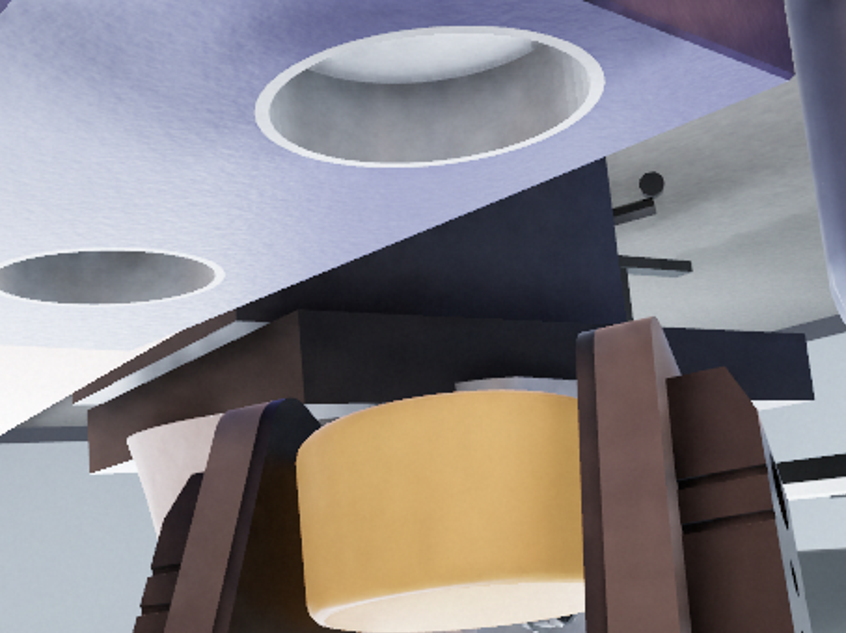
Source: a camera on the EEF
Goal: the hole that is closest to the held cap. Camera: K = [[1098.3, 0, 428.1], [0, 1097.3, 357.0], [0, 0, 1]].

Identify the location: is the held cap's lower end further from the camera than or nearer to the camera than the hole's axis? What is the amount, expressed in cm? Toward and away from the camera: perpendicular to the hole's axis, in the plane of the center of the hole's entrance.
Further, 0.05 cm

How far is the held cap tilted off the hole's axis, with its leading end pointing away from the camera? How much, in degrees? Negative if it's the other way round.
11.3

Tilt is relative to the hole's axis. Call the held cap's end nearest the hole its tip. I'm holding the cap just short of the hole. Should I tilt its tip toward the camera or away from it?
Toward the camera.

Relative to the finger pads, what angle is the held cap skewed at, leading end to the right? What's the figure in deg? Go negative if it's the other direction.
-0.5
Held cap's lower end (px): (456, 439)
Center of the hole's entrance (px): (430, 107)
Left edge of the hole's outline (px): (271, 123)
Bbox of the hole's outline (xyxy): [269, 33, 589, 163]
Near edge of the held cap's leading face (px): (450, 387)
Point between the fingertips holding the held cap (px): (462, 471)
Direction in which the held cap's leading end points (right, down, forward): [-0.09, -0.93, 0.35]
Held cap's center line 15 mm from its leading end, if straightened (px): (471, 597)
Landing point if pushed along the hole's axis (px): (424, 110)
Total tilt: 11.3 deg
